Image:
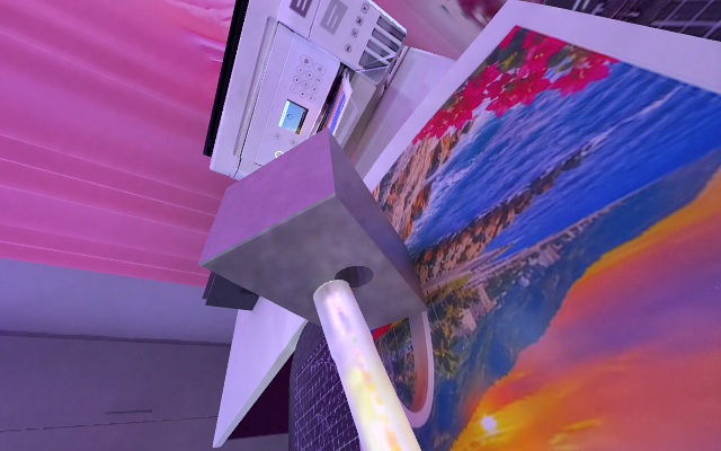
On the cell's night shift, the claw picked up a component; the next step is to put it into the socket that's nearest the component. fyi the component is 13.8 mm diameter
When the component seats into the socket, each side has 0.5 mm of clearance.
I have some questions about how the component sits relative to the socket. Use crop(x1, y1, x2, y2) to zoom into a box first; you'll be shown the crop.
crop(220, 191, 480, 451)
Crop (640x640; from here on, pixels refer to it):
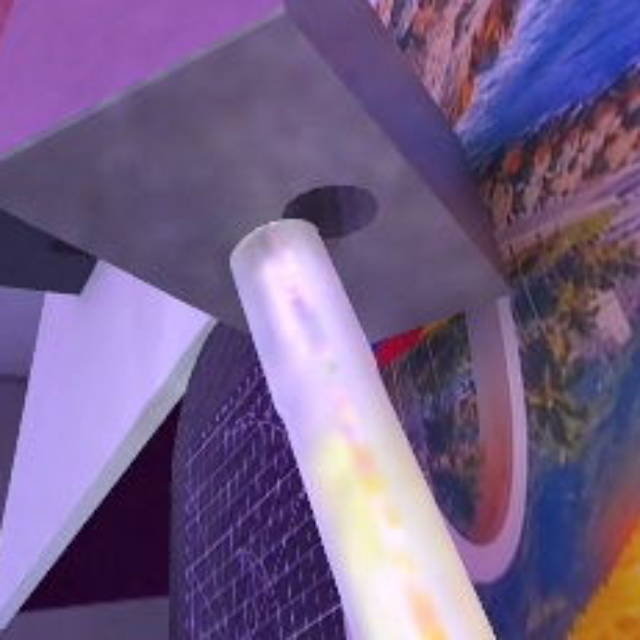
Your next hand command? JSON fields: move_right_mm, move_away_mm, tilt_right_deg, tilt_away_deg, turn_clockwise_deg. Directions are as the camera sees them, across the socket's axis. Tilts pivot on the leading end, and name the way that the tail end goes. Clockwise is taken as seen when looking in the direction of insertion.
{"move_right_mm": 9.2, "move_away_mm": -2.8, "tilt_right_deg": -15, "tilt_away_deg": 2, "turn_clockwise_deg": 0}
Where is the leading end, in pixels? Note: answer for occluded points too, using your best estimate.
(272, 243)
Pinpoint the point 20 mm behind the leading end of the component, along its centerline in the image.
(319, 368)
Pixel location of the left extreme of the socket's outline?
(281, 219)
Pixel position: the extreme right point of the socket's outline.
(379, 207)
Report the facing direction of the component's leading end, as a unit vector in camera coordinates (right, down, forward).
[-0.39, -0.64, 0.67]
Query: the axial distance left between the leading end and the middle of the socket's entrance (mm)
2.1
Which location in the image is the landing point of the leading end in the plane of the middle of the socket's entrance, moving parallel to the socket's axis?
(271, 231)
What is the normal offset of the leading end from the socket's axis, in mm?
9.6
